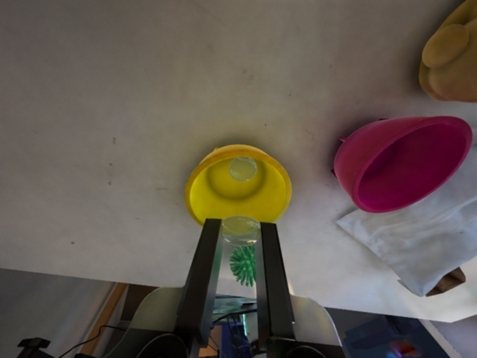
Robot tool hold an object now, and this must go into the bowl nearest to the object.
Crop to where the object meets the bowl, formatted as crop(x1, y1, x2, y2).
crop(160, 90, 360, 290)
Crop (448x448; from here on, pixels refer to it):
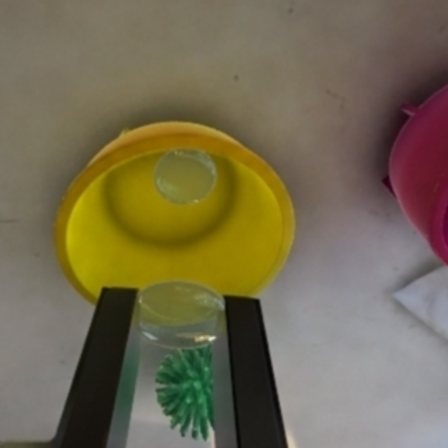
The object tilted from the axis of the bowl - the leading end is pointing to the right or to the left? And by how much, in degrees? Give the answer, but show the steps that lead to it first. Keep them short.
Leading end at (180, 302)
10 mm back along its center line: (177, 350)
If it were straight, that would be at (185, 344)
The difference has a component of 8.3 px to the left
At about 5.29 px/mm, that's 8.3 / 5.29 = 1.6 mm
Its back end leans asin(1.6 / 10) = 9° that way, so its leading end points to the right
Answer: 9° right
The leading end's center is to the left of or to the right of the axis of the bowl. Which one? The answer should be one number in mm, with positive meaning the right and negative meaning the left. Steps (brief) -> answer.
Leading end at (180, 302), bowl at (176, 249)
Gap along the axis ≈ 15.0 mm
Pushed straight in, it lands at (174, 255)
Its miss has a component of 2.9 px to the left
Scale that way ≈ 3.99 px/mm
Offset = 2.9 / 3.99 = 0.7 mm
Answer: -0.7
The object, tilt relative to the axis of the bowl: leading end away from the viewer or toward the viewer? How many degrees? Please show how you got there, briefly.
If it were straight, the object would be seen about 49° from end-on
It's seen about 59° from end-on
Its back end leans 59 - 49 = 10° away from the viewer, so its leading end points toward the viewer
Answer: 10° toward
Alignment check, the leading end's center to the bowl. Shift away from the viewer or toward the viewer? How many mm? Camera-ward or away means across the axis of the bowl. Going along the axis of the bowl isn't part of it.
2.1 mm toward
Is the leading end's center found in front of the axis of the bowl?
no
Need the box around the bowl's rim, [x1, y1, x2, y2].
[67, 149, 283, 320]
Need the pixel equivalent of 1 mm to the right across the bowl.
4.0
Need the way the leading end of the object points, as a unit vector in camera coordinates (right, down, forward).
[0.06, -0.66, 0.75]
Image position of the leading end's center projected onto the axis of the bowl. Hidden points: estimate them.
(182, 295)
